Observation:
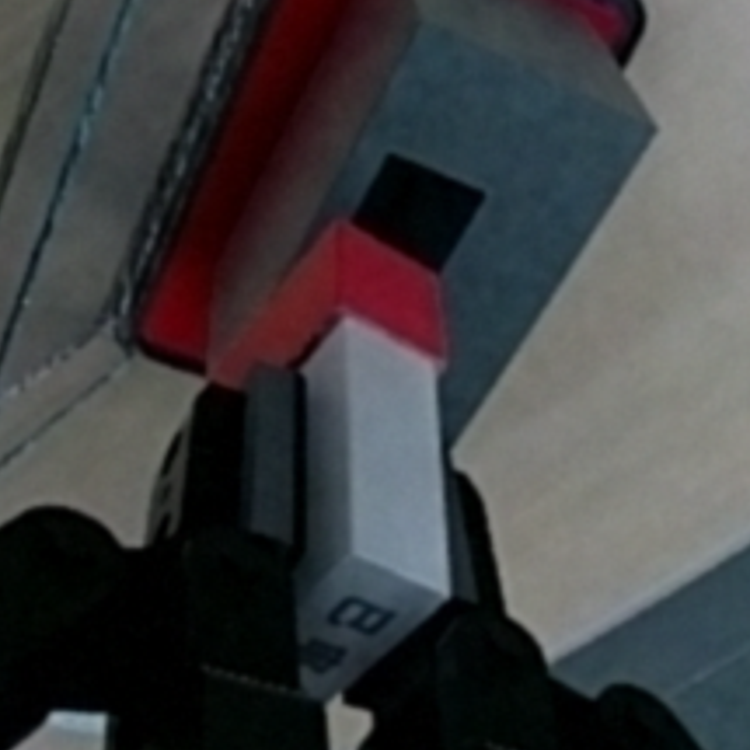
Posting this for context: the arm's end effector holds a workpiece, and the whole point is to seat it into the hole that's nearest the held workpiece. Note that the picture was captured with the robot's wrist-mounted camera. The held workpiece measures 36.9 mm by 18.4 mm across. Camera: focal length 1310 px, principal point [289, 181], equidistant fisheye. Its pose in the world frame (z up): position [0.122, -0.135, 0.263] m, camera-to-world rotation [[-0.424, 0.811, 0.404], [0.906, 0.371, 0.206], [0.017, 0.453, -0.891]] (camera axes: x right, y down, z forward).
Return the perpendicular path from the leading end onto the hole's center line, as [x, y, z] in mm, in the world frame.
[0.9, 15.9, 0.0]

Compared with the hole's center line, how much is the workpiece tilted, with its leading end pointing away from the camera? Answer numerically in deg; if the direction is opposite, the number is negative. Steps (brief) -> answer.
If it were straight, the workpiece would be seen about 33° from end-on
It's seen about 37° from end-on
Its tail end leans 37 - 33 = 4° away from the camera, so its leading end points toward the camera
Answer: -4

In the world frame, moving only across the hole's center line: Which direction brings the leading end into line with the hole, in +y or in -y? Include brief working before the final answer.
Move right ≈ 13.0 mm, along [-0.53, 0.85, 0.00]
Move away from the camera ≈ 9.2 mm, along [0.85, 0.53, 0.00]
y: 13.0 × 0.85 + 9.2 × 0.53 = 15.9 mm
Answer: +y

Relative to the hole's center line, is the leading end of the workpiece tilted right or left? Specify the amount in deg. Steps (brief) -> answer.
Leading end at [318, 329]
50 mm back along its center line: [317, 568]
If it were straight, that would be at [332, 551]
The difference has a component of 17.6 px left
At about 8.1 px/mm, that's 17.6 / 8.1 = 2.2 mm
Its tail end leans asin(2.2 / 50) = 3° that way, so its leading end points right
Answer: right, 3°

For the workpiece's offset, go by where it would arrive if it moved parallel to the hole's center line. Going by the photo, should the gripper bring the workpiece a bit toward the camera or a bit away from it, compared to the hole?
A bit away from the camera, 9.2 mm.

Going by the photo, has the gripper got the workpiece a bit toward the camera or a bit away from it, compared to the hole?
A bit toward the camera, 9.2 mm.

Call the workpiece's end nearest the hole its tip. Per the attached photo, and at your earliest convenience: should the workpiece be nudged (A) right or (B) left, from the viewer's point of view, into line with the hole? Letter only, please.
A

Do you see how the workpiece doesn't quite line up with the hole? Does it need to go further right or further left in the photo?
It needs to go further right.

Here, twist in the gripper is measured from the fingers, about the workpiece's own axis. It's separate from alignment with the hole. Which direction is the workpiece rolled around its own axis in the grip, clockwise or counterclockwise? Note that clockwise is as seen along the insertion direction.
clockwise

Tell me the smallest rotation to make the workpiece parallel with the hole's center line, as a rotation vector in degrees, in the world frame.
[0, -4, 0]

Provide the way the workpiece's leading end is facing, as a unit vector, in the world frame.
[-0.07, 0.01, -1.00]

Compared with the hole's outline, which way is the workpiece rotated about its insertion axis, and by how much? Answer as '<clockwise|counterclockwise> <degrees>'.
clockwise 8

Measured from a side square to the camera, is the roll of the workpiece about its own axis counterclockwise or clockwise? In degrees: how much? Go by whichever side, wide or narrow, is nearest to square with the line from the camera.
clockwise, 34°

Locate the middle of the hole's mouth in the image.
[389, 259]

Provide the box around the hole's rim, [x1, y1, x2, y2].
[294, 151, 488, 357]

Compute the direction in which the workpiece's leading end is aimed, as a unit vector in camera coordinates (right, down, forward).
[0.02, -0.50, 0.86]

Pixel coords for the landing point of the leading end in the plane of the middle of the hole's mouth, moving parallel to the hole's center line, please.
[311, 223]

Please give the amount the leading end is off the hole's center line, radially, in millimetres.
15.9 mm
